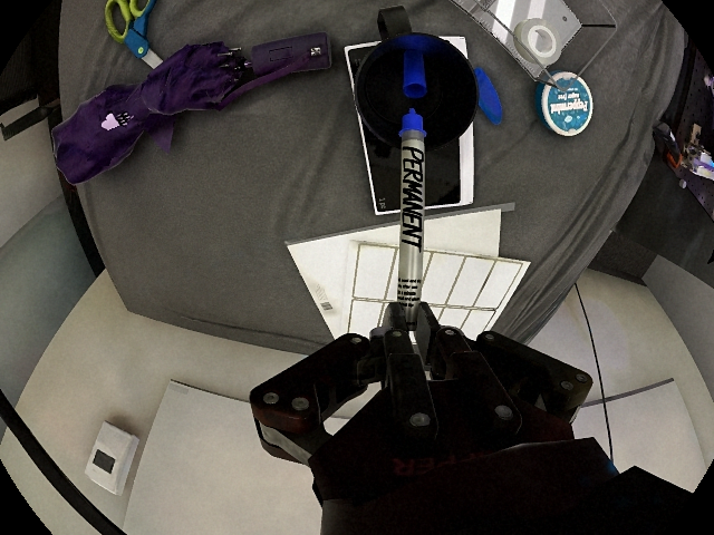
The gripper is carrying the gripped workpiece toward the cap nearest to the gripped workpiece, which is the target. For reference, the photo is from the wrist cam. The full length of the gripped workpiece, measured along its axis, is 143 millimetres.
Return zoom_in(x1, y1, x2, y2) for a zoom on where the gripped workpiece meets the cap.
zoom_in(340, 60, 470, 190)
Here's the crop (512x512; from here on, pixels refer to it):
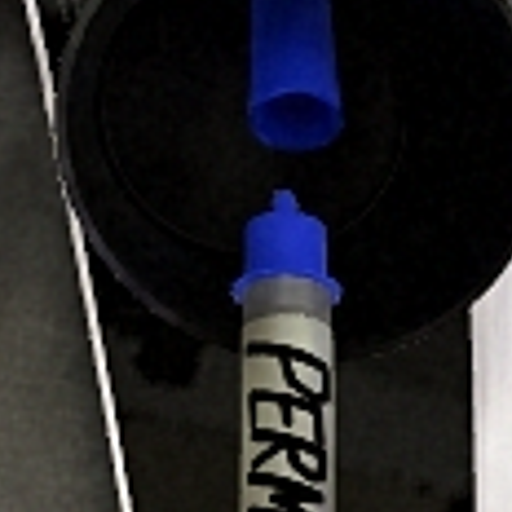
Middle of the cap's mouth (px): (295, 120)
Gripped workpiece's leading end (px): (284, 191)
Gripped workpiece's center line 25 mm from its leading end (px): (286, 321)
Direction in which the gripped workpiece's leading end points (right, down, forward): [0.04, -1.00, -0.04]
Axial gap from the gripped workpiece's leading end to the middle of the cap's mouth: 28.2 mm
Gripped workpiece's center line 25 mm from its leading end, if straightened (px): (285, 307)
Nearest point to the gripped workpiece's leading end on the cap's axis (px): (299, 228)
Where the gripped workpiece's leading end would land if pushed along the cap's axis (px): (280, 83)

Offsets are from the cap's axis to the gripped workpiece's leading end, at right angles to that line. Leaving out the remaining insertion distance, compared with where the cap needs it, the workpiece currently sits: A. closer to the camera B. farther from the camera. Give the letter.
A

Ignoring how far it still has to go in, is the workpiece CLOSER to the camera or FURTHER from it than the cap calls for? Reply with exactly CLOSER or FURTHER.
CLOSER

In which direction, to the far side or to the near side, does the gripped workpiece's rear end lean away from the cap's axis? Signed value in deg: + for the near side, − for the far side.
-11

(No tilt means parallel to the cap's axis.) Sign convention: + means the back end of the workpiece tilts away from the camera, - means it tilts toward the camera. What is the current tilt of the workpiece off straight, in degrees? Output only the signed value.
+11
